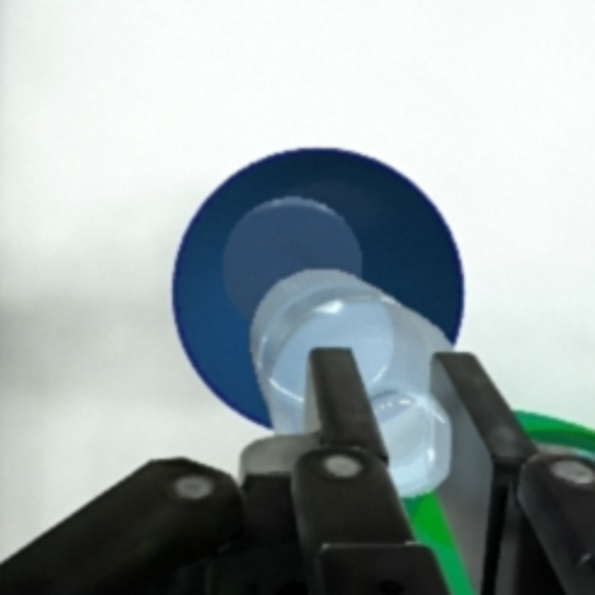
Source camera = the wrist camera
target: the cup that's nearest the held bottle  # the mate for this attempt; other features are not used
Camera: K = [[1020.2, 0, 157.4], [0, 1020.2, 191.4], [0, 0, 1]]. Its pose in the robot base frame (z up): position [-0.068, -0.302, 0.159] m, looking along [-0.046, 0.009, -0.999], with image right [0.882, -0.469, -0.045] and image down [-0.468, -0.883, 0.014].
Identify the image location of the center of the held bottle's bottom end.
[321, 339]
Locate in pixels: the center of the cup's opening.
[317, 292]
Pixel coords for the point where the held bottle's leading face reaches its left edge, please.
[249, 338]
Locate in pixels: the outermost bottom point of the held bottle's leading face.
[321, 411]
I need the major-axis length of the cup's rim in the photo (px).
283
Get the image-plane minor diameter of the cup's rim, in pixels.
278
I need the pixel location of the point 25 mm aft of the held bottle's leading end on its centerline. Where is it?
[332, 354]
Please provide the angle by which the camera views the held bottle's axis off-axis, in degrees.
9.9
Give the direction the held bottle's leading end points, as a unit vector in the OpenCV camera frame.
[0.05, 0.00, 1.00]
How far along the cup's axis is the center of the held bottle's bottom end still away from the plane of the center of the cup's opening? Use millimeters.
Hard to tell from nearly end-on: about 0 to 26 mm. A look from the side would help.
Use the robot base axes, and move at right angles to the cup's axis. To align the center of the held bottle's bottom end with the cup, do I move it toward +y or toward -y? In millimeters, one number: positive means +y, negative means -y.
10.9
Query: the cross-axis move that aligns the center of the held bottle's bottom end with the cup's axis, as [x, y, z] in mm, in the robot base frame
[5.0, 10.9, 0.0]
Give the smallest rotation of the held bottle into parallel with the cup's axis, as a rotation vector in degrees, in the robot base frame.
[1, 0, 0]
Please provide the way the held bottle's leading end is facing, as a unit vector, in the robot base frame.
[0.00, -0.02, -1.00]
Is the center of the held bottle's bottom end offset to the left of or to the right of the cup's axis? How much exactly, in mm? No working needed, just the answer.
0.7 mm right
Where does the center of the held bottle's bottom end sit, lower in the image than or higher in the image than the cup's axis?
Lower
